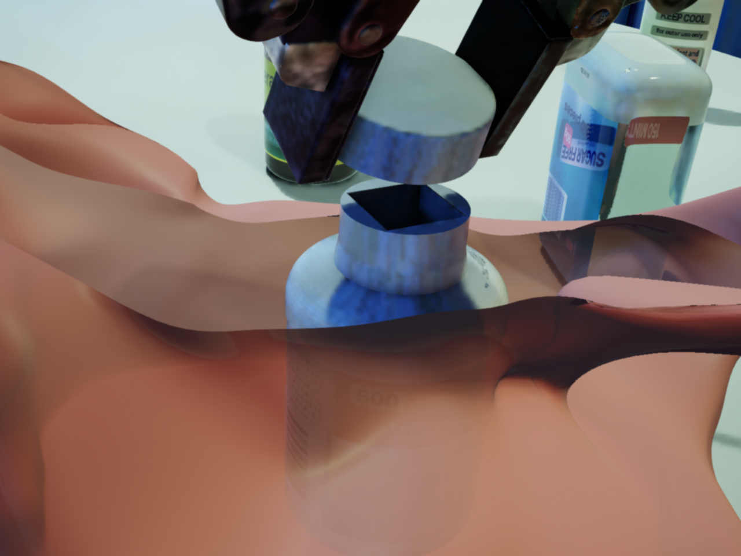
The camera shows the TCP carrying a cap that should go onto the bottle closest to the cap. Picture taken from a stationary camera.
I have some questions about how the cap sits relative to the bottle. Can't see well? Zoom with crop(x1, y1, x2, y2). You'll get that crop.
crop(290, 0, 590, 300)
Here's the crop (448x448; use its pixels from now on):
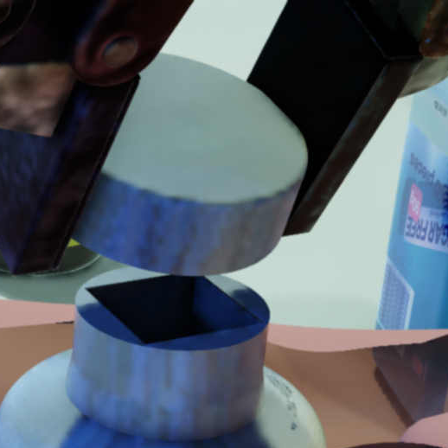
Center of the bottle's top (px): (172, 304)
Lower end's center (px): (155, 191)
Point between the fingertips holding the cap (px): (139, 208)
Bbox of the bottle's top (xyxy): [74, 264, 270, 351]
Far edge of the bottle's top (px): (175, 264)
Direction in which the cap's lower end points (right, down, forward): [-0.22, 0.71, 0.67]
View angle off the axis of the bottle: 64°
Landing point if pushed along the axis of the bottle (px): (146, 317)

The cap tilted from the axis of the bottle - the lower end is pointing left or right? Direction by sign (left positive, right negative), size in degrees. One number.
10

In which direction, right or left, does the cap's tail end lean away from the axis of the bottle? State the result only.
Right

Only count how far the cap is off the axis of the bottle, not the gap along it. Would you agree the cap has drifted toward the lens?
Yes

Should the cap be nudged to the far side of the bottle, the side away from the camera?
Yes

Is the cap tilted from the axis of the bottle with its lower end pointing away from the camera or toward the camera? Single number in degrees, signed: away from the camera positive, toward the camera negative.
12

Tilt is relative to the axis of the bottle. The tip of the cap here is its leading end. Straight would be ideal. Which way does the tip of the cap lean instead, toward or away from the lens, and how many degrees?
Away from the lens, 12°
